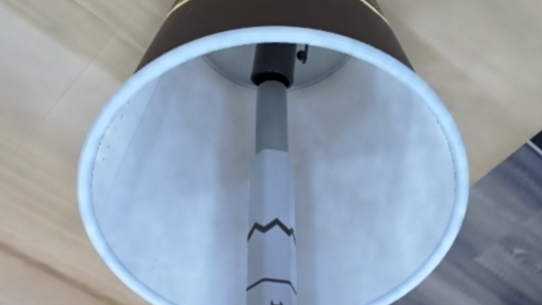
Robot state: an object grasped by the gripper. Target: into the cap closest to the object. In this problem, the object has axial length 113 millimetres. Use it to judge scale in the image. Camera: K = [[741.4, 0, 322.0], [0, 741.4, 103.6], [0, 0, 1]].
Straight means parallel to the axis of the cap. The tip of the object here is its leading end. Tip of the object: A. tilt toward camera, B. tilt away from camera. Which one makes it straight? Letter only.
A
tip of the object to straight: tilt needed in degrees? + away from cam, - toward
-21°
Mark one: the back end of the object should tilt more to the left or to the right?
left
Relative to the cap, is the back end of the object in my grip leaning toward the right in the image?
Yes
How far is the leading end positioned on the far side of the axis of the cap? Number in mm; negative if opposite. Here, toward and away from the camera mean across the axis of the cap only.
0.5
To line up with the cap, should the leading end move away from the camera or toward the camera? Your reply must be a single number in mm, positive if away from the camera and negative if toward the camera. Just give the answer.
-0.5
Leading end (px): [271, 92]
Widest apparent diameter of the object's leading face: 31 px
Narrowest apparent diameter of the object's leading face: 23 px
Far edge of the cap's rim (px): [270, 89]
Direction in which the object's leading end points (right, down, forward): [-0.05, -0.70, 0.71]
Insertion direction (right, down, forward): [0.08, -0.90, 0.43]
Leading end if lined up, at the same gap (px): [270, 91]
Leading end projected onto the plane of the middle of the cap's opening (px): [272, 82]
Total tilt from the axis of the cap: 22°
